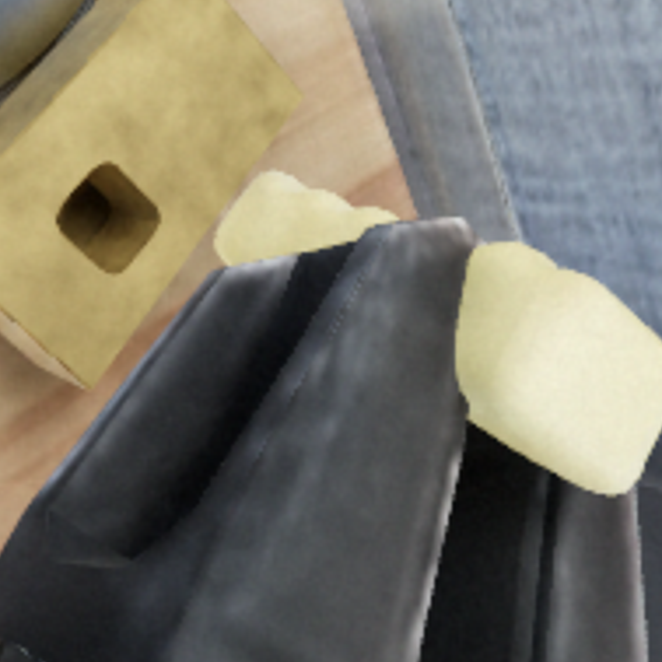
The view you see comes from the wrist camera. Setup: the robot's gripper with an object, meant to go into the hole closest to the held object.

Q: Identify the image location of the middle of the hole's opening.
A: (110, 219)

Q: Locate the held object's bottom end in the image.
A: (272, 234)

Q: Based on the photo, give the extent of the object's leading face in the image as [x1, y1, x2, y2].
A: [201, 161, 338, 306]

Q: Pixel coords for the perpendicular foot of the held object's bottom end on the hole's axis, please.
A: (272, 248)

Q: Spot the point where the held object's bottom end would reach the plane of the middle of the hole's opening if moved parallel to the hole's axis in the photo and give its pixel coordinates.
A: (110, 207)

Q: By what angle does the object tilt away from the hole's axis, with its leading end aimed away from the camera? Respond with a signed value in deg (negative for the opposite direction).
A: 12

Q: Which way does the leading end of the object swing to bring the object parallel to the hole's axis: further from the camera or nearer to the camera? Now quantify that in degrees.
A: nearer, 12°

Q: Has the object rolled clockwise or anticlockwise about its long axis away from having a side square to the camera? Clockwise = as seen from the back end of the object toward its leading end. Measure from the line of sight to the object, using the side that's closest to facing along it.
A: clockwise

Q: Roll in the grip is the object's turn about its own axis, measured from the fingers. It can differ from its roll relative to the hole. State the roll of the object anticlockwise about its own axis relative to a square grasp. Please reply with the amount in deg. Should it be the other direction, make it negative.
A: 3

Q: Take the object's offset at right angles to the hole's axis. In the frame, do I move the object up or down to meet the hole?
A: down

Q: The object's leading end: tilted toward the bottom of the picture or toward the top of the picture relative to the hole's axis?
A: up

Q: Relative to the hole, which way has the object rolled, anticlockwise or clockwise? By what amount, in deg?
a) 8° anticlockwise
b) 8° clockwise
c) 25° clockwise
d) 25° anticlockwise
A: a

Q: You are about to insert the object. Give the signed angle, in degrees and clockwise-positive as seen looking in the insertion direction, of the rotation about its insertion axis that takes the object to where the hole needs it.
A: +8°
